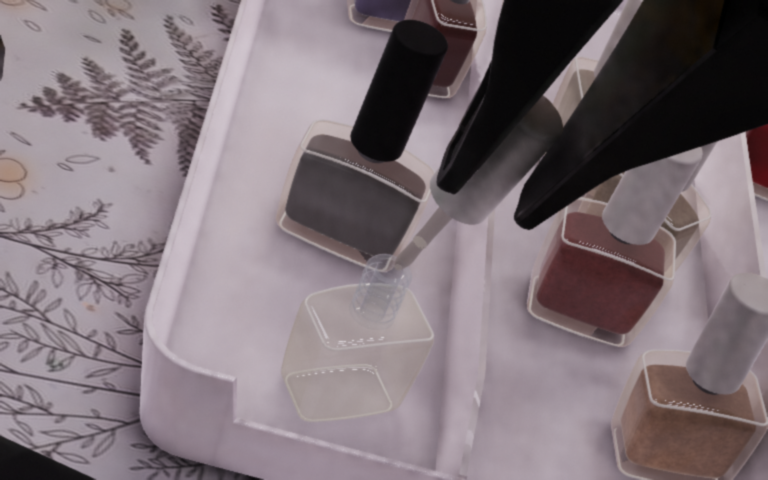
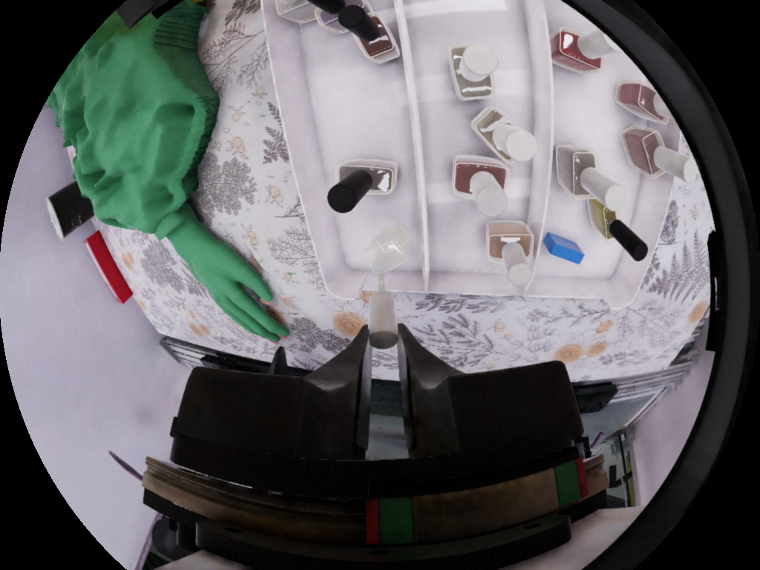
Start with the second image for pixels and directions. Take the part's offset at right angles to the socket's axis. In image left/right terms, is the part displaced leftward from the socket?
No
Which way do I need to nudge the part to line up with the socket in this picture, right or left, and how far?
Left, 1.6 mm
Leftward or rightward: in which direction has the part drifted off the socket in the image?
Rightward
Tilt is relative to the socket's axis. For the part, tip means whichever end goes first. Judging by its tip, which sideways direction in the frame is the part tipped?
Left
